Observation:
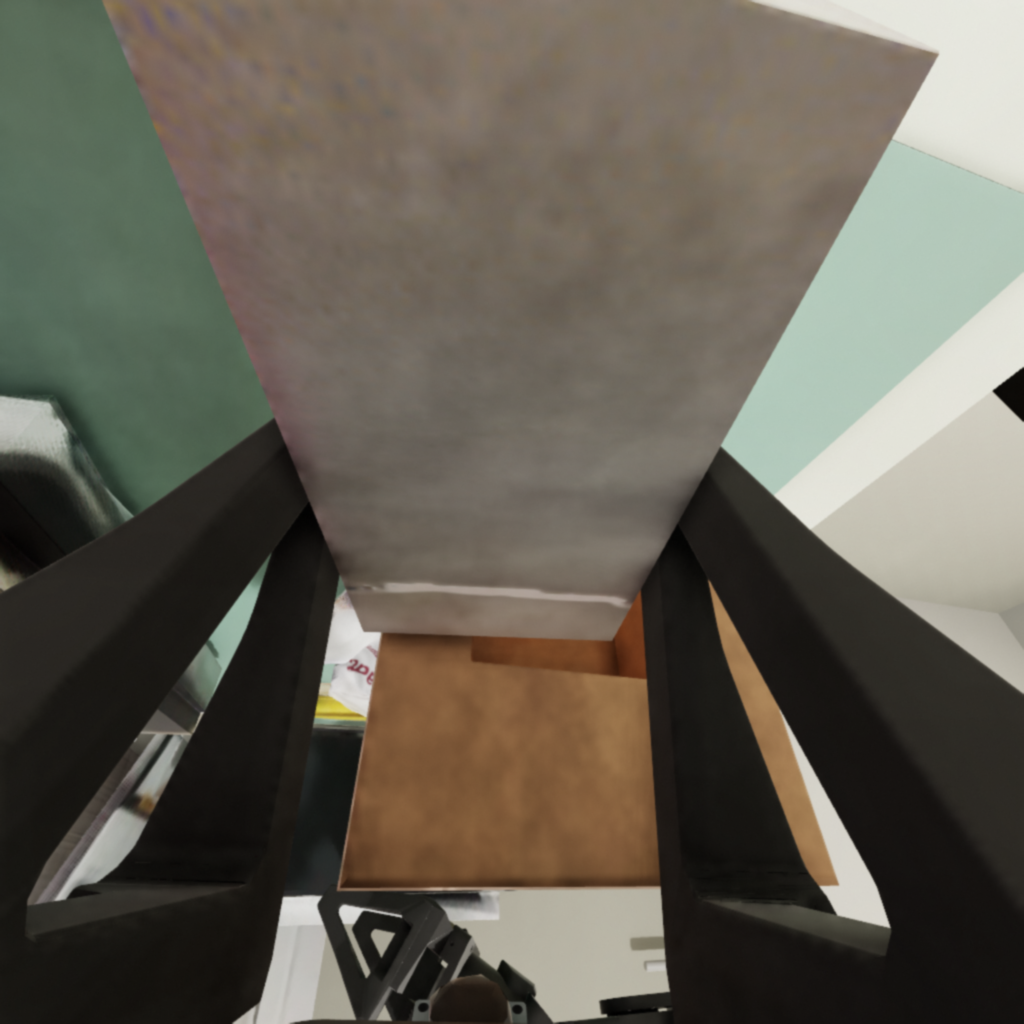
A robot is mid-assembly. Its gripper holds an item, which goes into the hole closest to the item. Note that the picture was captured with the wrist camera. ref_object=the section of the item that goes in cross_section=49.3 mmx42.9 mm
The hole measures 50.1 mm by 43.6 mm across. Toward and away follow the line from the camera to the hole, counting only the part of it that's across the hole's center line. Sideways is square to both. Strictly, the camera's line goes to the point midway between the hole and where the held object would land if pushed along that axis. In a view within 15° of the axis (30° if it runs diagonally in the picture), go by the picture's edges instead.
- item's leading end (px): x=493, y=544
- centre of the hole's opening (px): x=576, y=583
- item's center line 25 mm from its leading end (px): x=493, y=469
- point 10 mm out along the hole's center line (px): x=593, y=562
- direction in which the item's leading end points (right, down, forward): [-0.03, 0.60, 0.80]
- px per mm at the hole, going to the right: 4.2
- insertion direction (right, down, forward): [-0.28, 0.60, 0.75]
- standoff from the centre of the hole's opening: 7.3 mm
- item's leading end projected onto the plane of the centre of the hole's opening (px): x=485, y=562
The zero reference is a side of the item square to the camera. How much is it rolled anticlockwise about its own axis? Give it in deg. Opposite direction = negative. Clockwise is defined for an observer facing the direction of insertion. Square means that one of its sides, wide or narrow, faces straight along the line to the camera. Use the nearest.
-2
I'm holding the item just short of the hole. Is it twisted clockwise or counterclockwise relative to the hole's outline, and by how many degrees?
Clockwise, 2 degrees.
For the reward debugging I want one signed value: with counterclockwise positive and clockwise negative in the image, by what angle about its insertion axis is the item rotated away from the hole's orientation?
-2°
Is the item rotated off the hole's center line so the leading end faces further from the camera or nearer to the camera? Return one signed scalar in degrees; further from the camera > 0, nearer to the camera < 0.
9
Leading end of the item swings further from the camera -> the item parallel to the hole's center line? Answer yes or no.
no
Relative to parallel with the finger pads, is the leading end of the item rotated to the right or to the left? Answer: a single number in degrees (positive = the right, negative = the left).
1
